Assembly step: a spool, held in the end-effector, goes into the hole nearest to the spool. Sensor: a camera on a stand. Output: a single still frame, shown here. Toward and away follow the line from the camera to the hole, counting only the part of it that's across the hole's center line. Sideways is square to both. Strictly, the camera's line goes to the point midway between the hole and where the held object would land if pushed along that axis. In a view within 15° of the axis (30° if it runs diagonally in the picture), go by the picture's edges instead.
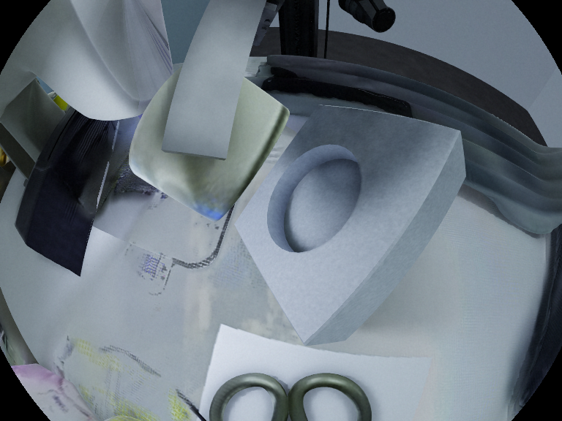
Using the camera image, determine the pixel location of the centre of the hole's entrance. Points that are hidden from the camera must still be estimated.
(307, 193)
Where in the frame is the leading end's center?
(249, 164)
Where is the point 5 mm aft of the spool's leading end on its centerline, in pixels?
(236, 155)
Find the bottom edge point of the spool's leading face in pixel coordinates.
(214, 218)
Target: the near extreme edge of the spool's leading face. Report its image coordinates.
(259, 173)
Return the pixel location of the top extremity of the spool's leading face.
(287, 111)
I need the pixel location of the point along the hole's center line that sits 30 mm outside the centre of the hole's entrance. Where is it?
(246, 151)
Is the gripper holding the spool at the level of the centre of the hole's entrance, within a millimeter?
No
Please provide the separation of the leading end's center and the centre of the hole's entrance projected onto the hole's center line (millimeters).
26.8 mm
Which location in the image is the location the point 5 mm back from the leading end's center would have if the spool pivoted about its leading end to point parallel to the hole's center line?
(236, 156)
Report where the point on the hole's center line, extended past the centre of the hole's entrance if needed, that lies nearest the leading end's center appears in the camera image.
(254, 156)
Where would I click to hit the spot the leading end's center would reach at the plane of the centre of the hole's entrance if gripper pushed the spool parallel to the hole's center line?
(303, 200)
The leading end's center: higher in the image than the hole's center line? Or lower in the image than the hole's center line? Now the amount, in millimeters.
Lower, 2.9 mm
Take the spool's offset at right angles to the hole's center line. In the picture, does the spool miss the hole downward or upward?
It misses downward in the picture.
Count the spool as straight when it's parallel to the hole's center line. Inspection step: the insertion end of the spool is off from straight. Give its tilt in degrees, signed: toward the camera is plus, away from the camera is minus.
15°
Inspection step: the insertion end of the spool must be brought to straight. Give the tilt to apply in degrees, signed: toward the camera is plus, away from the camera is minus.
-15°
